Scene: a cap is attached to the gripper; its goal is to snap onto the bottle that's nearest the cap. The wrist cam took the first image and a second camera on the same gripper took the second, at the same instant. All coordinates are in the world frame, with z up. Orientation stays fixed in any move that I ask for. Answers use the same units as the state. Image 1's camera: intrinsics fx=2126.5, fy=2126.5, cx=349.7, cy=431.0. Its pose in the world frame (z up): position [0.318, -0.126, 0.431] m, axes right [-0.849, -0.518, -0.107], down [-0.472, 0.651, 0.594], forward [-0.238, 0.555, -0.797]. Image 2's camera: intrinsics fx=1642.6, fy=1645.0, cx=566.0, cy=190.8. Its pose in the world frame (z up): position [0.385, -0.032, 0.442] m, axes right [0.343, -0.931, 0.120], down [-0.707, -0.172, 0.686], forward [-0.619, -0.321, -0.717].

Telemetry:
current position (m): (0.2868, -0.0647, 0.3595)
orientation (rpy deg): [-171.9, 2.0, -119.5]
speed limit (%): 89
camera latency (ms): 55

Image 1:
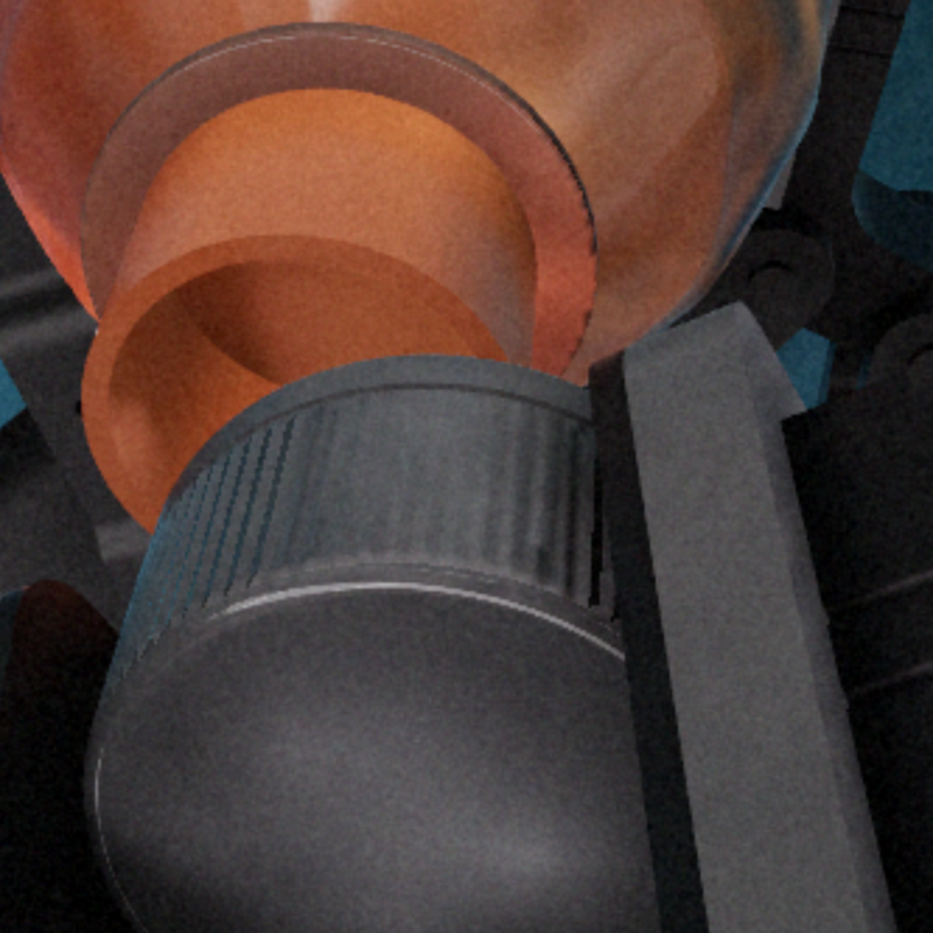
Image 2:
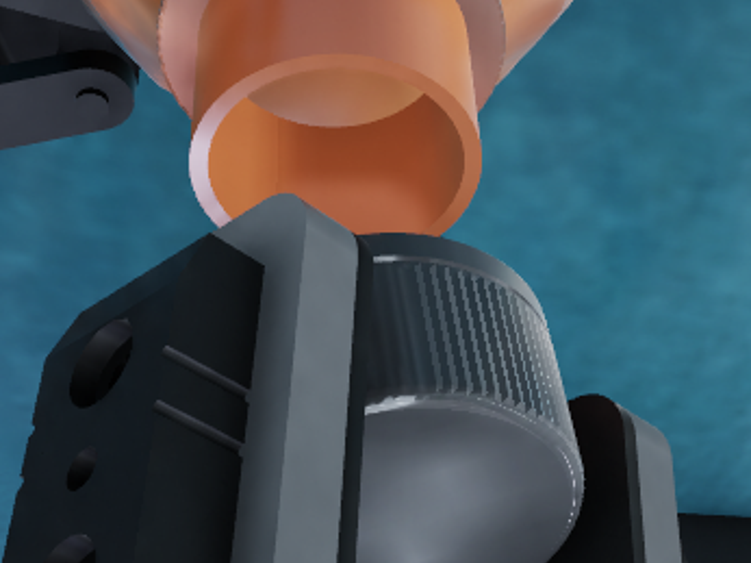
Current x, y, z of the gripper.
(0.2868, -0.0647, 0.3595)
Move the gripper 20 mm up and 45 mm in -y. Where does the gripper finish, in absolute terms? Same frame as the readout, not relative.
(0.2868, -0.1097, 0.3795)
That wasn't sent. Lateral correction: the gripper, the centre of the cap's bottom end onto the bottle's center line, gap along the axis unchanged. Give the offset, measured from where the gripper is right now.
(0.0077, 0.0046, 0.0000)
